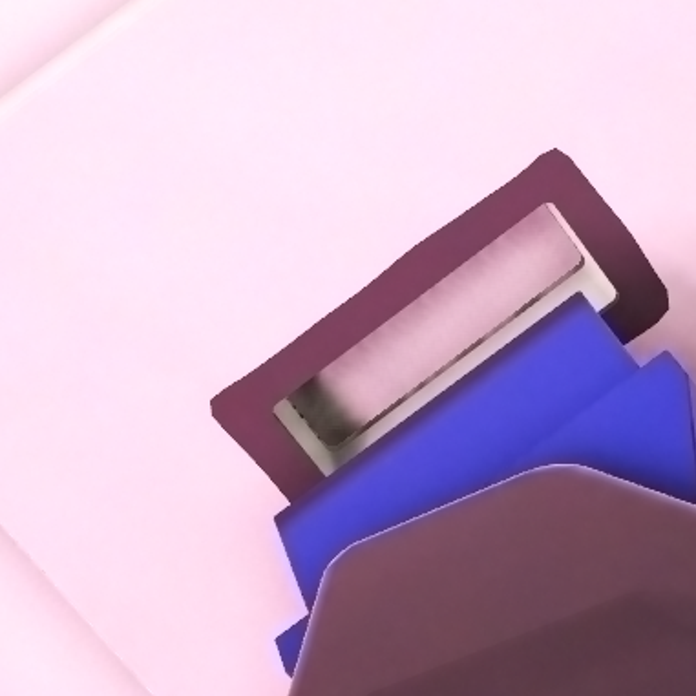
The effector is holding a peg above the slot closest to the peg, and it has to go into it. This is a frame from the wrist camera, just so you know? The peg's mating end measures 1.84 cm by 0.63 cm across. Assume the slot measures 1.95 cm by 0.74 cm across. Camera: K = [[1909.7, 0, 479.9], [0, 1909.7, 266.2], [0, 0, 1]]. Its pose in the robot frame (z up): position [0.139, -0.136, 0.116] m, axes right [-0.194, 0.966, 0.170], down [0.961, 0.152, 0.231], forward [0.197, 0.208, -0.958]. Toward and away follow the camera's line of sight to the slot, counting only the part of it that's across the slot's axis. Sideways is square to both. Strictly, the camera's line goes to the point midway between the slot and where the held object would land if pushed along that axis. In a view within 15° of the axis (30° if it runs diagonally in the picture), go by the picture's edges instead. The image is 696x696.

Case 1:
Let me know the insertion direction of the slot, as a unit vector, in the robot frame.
[0.00, 0.00, -1.00]
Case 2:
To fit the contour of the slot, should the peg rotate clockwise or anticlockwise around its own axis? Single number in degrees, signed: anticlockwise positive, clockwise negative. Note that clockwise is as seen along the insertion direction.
0
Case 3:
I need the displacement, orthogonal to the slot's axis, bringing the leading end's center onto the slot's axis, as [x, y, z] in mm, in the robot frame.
[-1.0, 1.3, 0.0]
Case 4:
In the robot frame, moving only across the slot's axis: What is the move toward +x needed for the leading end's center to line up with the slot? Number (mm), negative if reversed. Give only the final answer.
-1.0
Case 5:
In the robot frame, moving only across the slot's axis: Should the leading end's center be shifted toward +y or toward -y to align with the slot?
+y
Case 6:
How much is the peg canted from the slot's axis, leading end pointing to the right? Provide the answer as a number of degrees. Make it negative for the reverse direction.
-1
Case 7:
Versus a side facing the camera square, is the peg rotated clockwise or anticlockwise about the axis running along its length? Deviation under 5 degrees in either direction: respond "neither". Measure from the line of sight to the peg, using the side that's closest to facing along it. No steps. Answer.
Anticlockwise
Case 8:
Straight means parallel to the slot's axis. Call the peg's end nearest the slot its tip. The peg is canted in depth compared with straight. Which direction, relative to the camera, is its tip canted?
Toward the camera
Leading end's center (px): (460,445)
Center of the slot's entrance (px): (447,353)
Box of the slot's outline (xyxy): [266, 196, 625, 507]
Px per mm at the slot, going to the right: 18.0
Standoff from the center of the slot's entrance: 13.4 mm
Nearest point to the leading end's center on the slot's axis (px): (490,429)
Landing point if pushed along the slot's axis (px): (421,367)
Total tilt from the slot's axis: 14 degrees
